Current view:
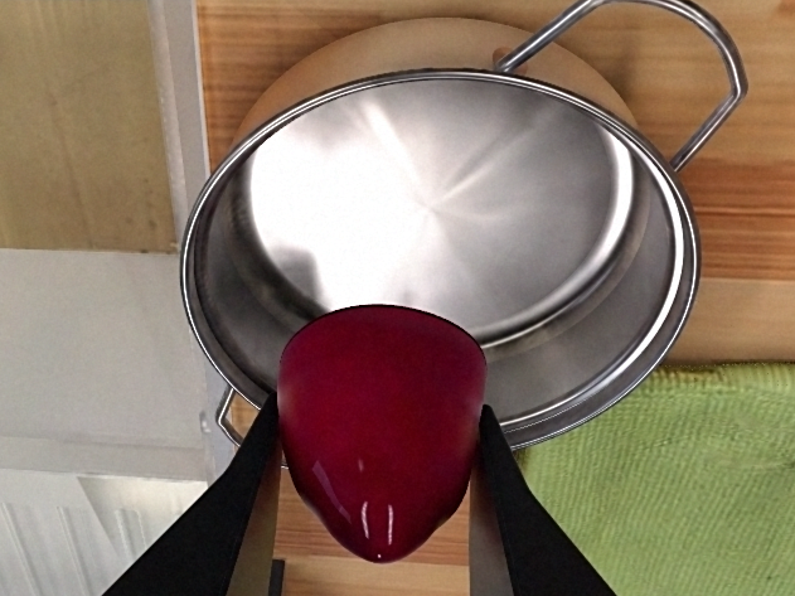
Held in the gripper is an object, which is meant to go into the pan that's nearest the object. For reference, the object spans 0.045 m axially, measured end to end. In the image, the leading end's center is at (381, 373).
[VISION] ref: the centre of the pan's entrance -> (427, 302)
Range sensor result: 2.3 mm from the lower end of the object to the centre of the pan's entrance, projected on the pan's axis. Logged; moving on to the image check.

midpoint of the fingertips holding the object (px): (382, 422)
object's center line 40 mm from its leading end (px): (373, 539)
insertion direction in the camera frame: [0.12, -0.71, 0.69]
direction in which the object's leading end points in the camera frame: [0.13, -0.74, 0.66]
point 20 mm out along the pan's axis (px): (428, 376)
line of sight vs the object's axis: 48°
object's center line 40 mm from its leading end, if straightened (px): (375, 534)
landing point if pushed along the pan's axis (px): (382, 365)
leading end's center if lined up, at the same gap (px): (427, 309)

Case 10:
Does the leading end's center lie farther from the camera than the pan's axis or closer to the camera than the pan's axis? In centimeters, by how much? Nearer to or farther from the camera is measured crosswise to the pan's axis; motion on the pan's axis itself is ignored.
farther, 1.80 cm

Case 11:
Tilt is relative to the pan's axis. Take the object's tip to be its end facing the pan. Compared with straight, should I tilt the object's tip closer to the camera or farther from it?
Farther from the camera.

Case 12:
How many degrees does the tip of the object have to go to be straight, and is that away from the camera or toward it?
2°, away from the camera

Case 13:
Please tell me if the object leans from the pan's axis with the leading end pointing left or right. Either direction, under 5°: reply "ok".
ok
